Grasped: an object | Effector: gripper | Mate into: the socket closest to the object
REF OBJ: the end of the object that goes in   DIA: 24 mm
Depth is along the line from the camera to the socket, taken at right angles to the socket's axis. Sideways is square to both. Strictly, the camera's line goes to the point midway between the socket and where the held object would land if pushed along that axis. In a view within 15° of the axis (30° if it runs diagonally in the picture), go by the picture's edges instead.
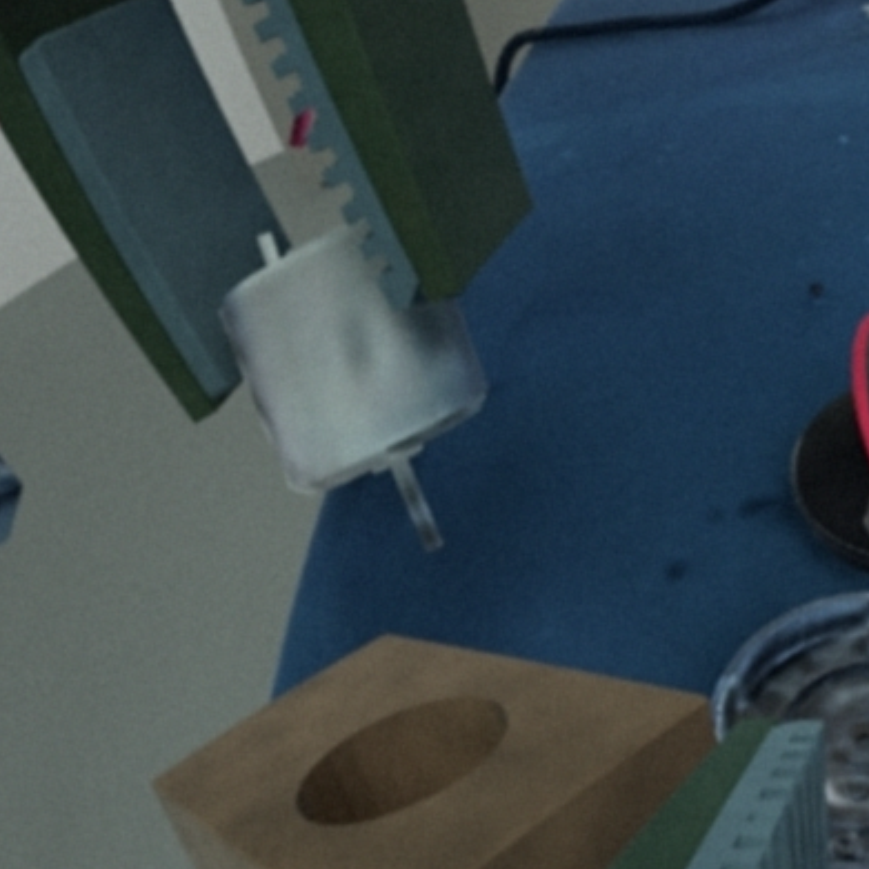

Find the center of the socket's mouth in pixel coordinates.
(399, 755)

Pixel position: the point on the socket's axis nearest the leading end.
(344, 598)

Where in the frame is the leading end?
(435, 547)

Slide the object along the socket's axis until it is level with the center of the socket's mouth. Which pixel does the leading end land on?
(479, 696)

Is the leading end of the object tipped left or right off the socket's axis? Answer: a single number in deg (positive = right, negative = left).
8

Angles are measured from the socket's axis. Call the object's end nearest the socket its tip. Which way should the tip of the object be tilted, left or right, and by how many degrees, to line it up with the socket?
Left, 8 degrees

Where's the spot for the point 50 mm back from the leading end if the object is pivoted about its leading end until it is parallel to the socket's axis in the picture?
(350, 112)

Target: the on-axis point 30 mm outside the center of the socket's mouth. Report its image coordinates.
(314, 498)

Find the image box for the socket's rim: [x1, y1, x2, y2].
[295, 696, 508, 825]

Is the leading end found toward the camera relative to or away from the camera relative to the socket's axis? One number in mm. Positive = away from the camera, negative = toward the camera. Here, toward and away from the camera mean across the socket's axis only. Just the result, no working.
7

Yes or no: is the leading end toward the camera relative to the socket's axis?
no

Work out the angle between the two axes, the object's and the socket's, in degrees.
8°

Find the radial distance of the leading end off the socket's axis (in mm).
13 mm
